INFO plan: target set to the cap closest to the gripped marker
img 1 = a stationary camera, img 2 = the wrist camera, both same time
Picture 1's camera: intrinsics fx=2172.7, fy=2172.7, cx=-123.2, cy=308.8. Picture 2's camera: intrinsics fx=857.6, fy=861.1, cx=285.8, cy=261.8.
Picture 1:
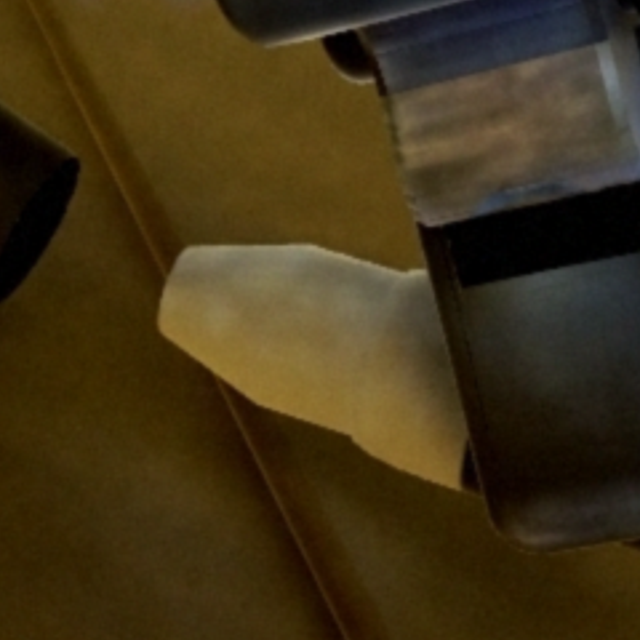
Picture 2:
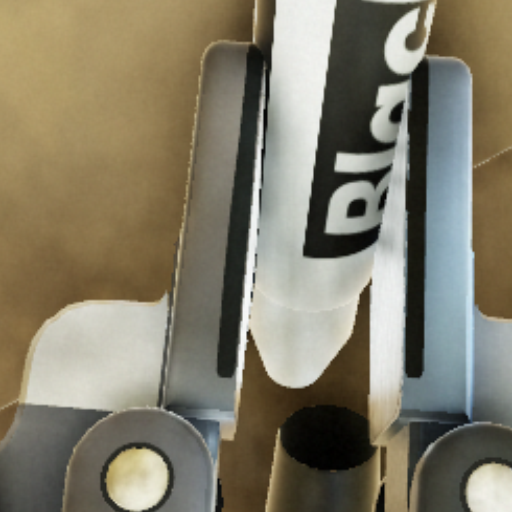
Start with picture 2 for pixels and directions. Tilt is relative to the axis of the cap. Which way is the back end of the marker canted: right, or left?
It's canted right.
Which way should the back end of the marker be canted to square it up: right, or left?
It should be canted left.
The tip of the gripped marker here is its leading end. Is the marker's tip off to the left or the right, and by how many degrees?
The left, 4°
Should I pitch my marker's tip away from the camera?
No.
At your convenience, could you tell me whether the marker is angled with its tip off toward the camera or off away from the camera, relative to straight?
Away
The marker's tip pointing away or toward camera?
away
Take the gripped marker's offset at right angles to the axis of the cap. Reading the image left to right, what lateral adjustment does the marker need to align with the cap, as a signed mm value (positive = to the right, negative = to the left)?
+6 mm
